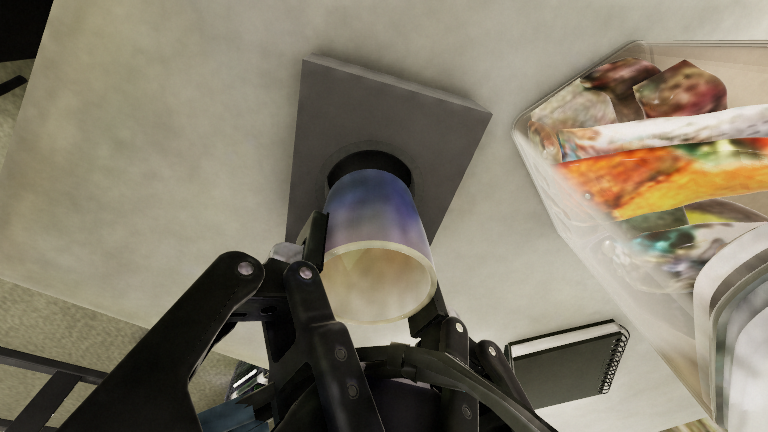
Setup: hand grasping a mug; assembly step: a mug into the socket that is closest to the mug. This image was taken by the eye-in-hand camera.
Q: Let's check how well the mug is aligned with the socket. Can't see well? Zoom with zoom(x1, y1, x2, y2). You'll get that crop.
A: zoom(250, 70, 490, 310)
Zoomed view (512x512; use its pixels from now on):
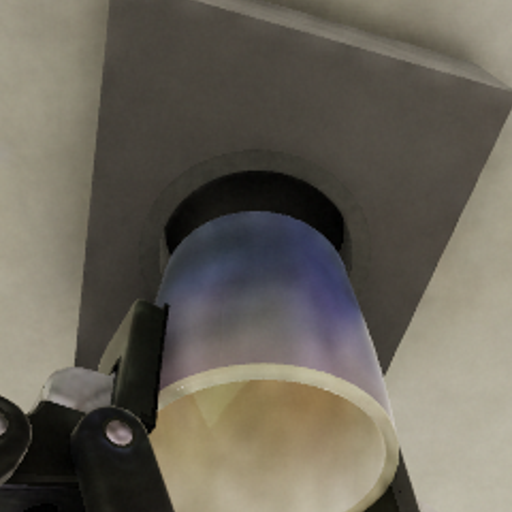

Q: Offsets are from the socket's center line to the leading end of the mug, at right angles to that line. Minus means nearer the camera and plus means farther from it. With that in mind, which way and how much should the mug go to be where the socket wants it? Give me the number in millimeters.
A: -4.9 mm

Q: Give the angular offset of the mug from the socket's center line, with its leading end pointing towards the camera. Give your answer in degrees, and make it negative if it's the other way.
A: 3.7

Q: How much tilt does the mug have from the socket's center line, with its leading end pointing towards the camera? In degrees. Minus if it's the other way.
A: 3.7

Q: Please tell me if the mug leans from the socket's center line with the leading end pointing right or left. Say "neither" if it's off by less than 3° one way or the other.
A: neither

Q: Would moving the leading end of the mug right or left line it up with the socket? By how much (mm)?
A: 0.9 mm right

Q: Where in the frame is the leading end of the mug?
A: (255, 287)

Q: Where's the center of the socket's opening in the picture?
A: (257, 262)

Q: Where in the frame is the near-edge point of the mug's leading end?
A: (250, 208)

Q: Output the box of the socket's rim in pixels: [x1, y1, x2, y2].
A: [159, 170, 352, 339]

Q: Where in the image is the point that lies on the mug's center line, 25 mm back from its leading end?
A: (257, 342)

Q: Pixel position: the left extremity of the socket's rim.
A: (160, 268)

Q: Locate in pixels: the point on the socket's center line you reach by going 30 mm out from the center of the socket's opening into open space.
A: (260, 320)

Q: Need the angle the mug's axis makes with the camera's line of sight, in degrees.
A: 36.4

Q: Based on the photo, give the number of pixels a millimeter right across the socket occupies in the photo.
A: 3.3

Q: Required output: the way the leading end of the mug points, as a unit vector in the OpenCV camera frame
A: [-0.05, -0.63, 0.78]

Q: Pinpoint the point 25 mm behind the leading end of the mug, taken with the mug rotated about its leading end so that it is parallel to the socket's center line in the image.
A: (258, 337)

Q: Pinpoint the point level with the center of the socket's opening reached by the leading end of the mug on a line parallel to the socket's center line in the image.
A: (255, 276)
